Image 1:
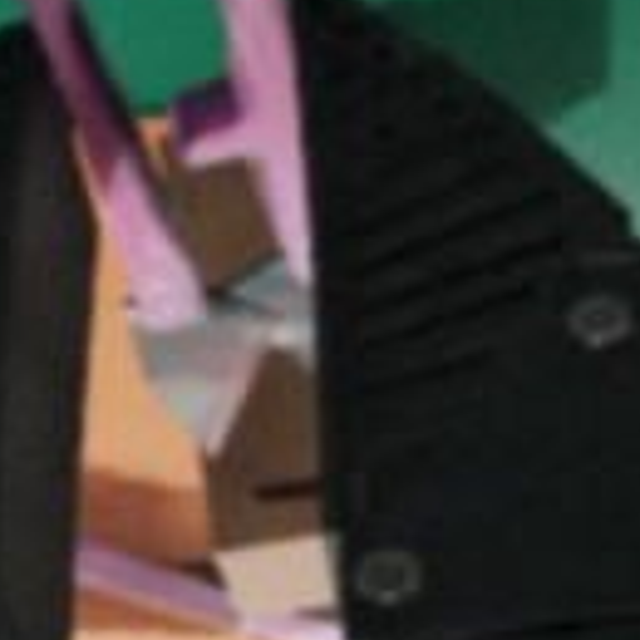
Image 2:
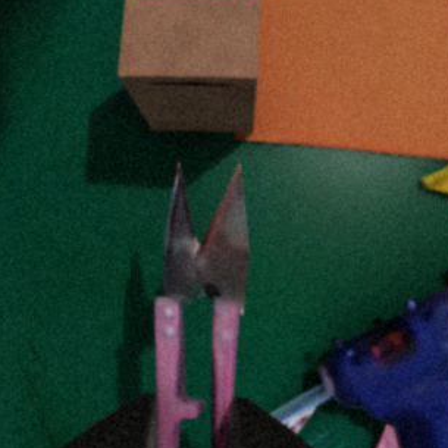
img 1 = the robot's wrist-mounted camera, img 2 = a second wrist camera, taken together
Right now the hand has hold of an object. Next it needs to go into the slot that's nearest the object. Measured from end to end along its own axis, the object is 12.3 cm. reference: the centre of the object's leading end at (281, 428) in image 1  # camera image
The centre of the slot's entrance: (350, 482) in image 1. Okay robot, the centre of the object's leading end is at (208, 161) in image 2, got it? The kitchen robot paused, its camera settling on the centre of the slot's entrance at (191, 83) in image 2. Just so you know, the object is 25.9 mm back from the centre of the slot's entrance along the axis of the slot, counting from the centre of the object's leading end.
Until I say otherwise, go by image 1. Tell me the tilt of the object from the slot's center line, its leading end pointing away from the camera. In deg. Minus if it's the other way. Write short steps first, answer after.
Leading end at (281, 428)
50 mm back along its center line: (220, 255)
If it were straight, that would be at (223, 255)
The difference has a component of 1.6 px away from the camera
At about 7.91 px/mm, that's 1.6 / 7.91 = 0.2 mm
Its back end leans asin(0.2 / 50) = 0° that way
Answer: 0
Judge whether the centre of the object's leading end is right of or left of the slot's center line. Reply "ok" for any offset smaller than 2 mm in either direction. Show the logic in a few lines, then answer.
Leading end at (281, 428), slot at (350, 482)
Gap along the axis ≈ 25.9 mm
Pushed straight in, it lands at (305, 498)
Its miss has a component of 47.7 px left
Scale that way ≈ 7.02 px/mm
Offset = 47.7 / 7.02 = 6.8 mm
Answer: left
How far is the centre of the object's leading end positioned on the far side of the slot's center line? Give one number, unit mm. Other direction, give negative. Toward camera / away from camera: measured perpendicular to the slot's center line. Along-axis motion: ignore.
-0.2
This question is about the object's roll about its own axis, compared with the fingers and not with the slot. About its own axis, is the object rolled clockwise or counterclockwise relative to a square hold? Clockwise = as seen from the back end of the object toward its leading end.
counterclockwise
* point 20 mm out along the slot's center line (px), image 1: (335, 429)
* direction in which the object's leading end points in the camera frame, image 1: [0.17, 0.50, 0.85]
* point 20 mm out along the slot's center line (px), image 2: (188, 143)
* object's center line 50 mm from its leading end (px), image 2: (203, 323)
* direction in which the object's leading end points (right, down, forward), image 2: [0.03, -1.00, 0.05]
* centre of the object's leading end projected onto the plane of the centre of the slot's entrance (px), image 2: (212, 83)
